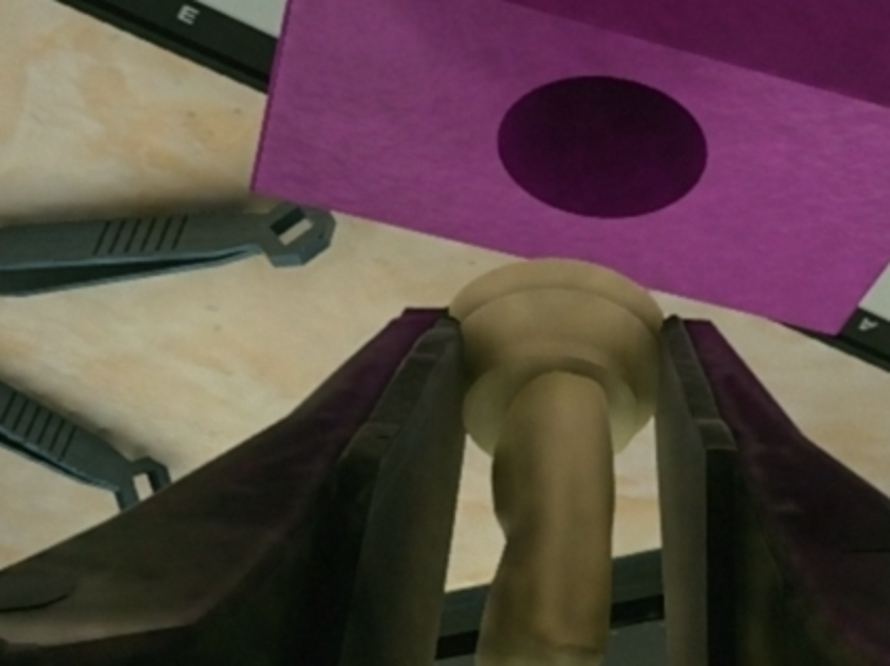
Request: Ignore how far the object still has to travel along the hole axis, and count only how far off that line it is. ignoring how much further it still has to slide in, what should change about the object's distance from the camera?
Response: make it farther
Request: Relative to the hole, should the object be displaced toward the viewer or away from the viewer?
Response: Away from the viewer
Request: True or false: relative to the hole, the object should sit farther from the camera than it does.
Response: True
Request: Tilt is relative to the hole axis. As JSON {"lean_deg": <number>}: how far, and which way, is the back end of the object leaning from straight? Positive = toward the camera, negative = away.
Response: {"lean_deg": 10}
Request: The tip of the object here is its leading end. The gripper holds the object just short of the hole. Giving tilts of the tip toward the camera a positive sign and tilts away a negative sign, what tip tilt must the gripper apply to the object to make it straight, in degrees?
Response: +10°
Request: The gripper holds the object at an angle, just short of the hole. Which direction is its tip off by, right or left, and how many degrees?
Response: Left, 3 degrees
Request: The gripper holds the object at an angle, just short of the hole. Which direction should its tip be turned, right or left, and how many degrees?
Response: Right, 3 degrees
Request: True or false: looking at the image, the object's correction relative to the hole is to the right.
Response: True
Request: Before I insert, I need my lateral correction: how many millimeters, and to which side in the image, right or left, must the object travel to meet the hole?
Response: 3.0 mm, right
